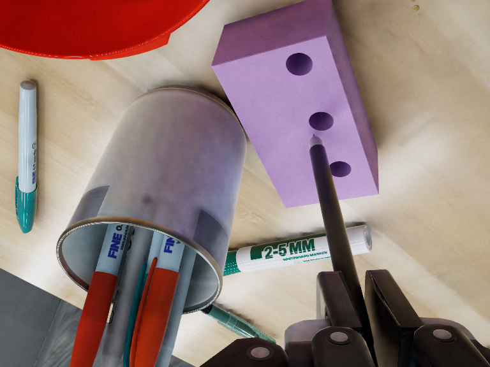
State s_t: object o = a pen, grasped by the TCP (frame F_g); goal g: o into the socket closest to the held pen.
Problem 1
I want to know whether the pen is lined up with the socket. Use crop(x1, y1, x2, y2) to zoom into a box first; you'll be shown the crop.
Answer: crop(260, 90, 360, 190)
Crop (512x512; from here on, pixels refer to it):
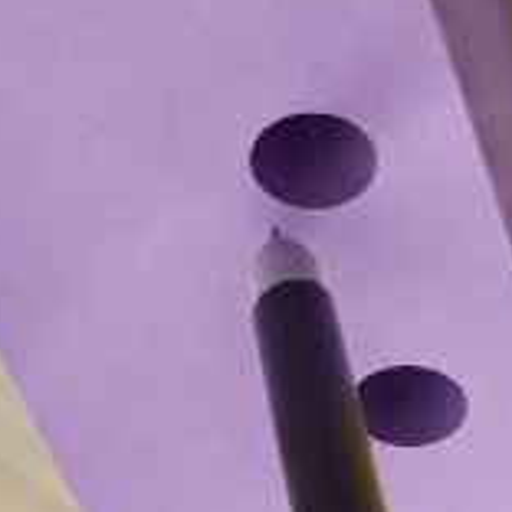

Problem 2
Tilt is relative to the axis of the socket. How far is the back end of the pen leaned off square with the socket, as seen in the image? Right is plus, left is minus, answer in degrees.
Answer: 9°

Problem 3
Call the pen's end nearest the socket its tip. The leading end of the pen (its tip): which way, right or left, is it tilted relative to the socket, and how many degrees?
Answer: Left, 9°

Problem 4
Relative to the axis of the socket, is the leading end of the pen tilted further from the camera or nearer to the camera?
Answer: further

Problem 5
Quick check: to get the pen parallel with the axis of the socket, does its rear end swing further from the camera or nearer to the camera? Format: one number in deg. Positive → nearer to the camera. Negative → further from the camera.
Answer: -13

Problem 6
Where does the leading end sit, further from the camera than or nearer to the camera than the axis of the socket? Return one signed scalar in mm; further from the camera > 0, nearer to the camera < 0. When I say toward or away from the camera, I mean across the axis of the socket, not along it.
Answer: 8

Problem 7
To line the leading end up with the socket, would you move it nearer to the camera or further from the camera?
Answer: nearer
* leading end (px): [273, 228]
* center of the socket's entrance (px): [313, 161]
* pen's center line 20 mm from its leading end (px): [301, 346]
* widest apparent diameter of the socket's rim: 128 px
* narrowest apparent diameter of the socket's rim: 96 px
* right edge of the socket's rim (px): [377, 165]
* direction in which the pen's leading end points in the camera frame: [-0.01, -0.57, 0.82]

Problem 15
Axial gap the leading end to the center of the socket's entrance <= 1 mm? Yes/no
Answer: yes
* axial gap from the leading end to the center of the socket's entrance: 1 mm
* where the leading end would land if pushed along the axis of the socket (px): [274, 223]
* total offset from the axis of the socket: 8 mm
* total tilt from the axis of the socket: 16°
